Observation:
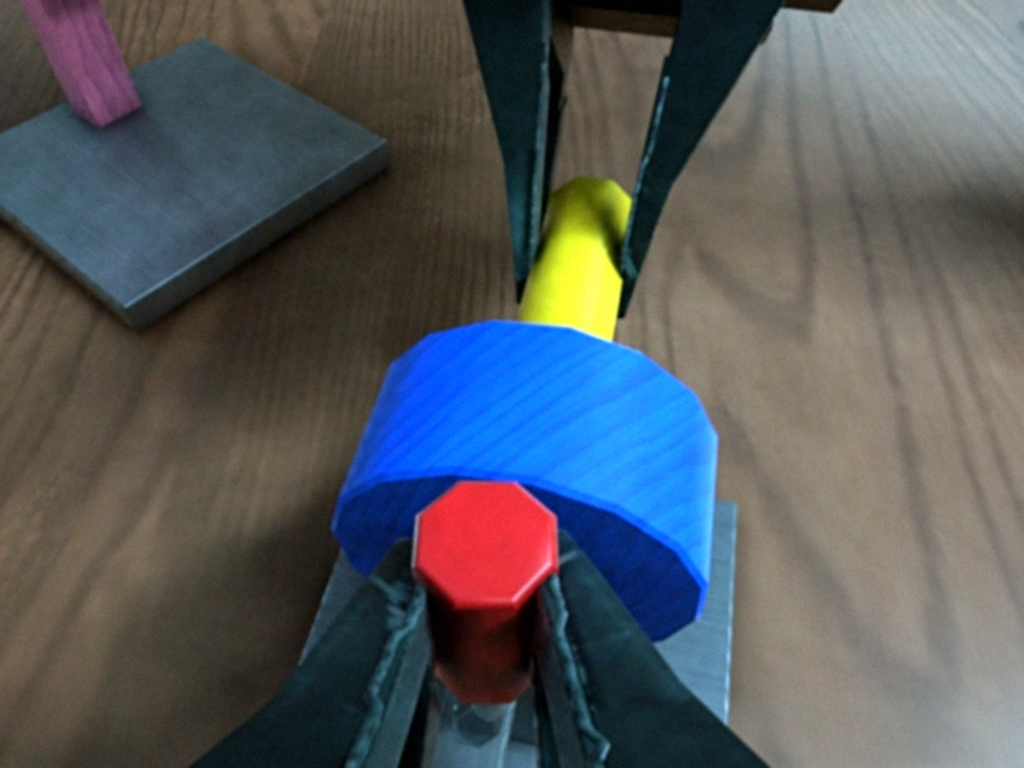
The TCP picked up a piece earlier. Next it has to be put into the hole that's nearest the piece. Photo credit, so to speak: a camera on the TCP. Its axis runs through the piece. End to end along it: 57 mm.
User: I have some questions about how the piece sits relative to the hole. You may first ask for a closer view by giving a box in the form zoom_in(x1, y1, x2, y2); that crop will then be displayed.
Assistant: zoom_in(410, 608, 570, 768)
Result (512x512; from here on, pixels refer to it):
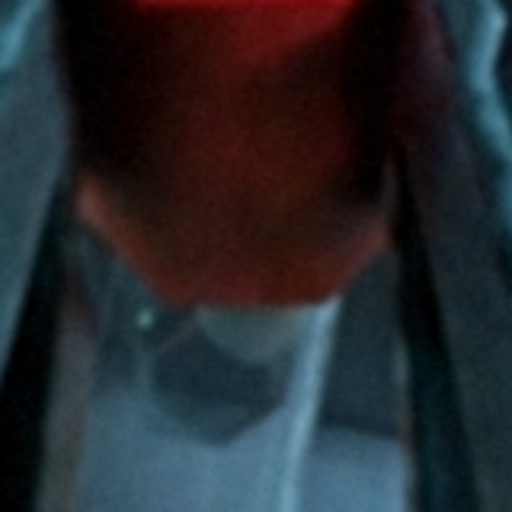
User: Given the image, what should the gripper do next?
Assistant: Move the piece 2.5 mm to the left. Then guide it straight in.
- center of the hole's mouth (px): (206, 345)
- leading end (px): (255, 337)
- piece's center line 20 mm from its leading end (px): (251, 190)
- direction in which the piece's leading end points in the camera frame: [-0.01, 0.64, 0.77]
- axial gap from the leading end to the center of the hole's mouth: 2.1 mm
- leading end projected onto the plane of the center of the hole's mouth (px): (256, 349)
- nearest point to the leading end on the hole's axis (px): (205, 333)
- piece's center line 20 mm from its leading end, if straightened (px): (248, 205)
